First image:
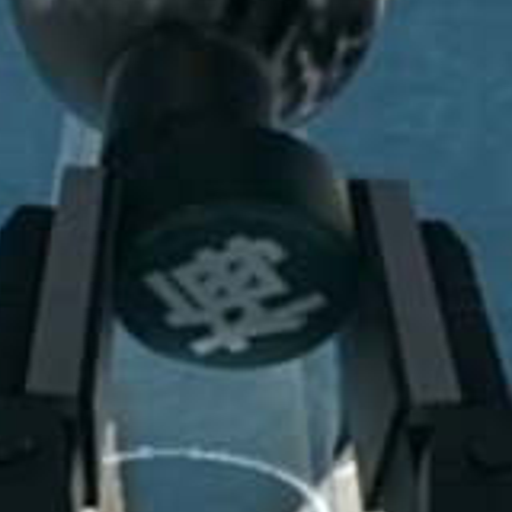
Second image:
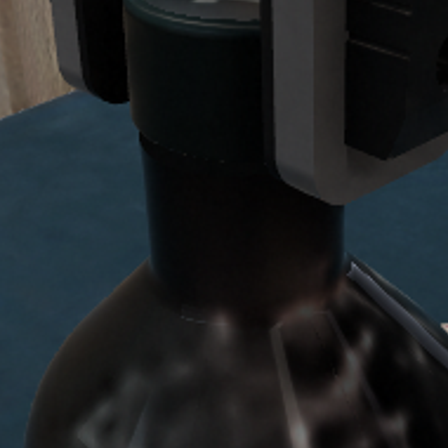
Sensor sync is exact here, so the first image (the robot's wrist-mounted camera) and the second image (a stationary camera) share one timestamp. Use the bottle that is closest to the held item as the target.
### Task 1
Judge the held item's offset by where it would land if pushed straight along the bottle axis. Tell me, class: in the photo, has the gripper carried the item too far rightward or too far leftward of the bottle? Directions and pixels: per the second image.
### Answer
It has carried it too far rightward.
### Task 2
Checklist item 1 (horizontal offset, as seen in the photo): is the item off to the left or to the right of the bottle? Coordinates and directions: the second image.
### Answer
Right
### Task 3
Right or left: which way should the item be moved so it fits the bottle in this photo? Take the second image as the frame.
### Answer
left
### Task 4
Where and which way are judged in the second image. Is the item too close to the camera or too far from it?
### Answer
Too close
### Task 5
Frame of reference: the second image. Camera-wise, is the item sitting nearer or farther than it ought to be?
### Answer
nearer
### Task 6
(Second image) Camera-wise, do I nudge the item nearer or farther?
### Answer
farther
